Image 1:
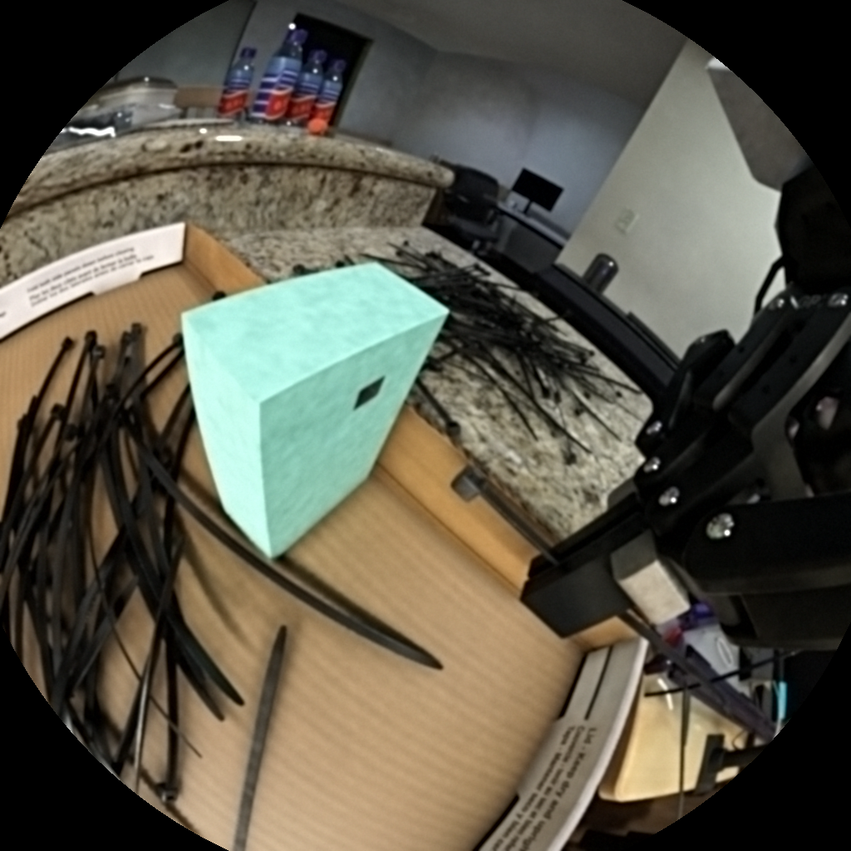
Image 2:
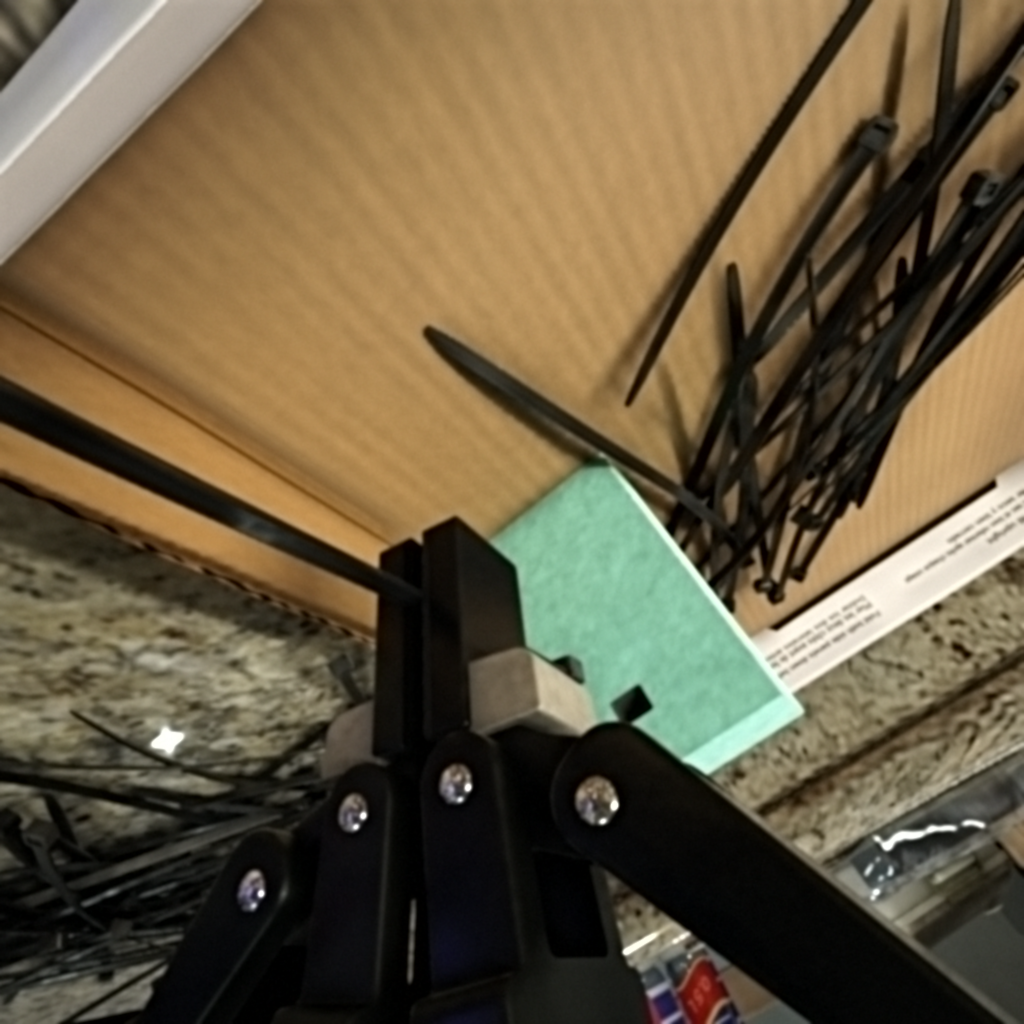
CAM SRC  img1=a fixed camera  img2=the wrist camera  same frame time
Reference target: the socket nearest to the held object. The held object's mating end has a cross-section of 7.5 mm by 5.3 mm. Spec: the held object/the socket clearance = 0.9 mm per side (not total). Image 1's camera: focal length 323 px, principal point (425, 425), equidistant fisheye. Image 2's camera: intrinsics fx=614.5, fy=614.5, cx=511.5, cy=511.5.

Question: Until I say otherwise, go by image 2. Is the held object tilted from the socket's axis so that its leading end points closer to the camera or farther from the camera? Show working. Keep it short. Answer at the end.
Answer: If it were straight, the held object would be seen about 28° from end-on
It's seen about 31° from end-on
Its back end leans 31 - 28 = 3° farther from the camera, so its leading end points closer to the camera
Final answer: Closer

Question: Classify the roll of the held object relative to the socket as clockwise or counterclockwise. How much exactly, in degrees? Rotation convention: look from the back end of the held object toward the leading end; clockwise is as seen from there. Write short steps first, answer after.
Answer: Across its leading end, its midline runs from (570, 667) to (574, 688)
Matched to the socket, that would run from (568, 668) to (577, 687)
So it's rolled about 16° clockwise
Final answer: Clockwise, 16 degrees

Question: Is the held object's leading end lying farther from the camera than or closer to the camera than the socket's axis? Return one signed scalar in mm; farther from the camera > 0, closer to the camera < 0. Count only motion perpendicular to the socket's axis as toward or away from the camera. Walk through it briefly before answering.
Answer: Image 2: leading end at (572, 677), socket at (631, 705)
Image 1: leading end at (458, 473), socket at (369, 392)
Let g be the gap along the axis, d the offset away from image 2's camera, and s the offset downward in image 2
s ≈ -0.6 mm
In image 2 it looks 14.5 mm out along the axis: 0.38 g + 0.93 d = 14.5
In image 1 it looks 29.0 mm out along the axis: 0.94 g + 0.34 d + 0.04 s = 29.0
Solving: g = 29.6 mm, d = 3.5 mm
Final answer: 3.5

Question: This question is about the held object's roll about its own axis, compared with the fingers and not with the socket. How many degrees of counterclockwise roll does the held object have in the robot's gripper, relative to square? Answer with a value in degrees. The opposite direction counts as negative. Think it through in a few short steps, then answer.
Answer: Across its leading end, its midline runs from (570, 667) to (574, 688)
Square in the fingers, that would run from (570, 667) to (574, 688)
So it's rolled about 0°
Final answer: 0

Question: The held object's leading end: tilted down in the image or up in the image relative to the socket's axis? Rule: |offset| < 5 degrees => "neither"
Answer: neither

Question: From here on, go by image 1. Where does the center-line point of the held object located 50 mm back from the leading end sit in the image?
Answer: (587, 590)

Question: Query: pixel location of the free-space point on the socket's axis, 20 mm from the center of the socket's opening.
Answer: (430, 444)

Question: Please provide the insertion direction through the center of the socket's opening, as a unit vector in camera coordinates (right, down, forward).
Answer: [-0.76, -0.63, 0.15]

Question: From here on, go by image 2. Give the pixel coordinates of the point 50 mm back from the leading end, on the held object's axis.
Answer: (441, 605)

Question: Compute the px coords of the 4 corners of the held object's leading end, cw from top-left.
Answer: (556, 672), (584, 662), (588, 683), (560, 693)

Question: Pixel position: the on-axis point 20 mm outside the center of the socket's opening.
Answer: (601, 692)

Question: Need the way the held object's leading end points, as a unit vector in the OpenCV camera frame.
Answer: [0.53, 0.44, 0.72]

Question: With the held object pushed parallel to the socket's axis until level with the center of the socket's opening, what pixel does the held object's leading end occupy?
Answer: (620, 698)

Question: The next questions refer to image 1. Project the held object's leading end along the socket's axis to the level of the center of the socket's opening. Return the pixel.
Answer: (370, 398)

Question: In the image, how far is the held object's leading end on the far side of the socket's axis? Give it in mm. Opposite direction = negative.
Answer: 3.4

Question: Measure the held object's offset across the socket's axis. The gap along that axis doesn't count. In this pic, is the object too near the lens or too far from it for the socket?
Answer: Too far
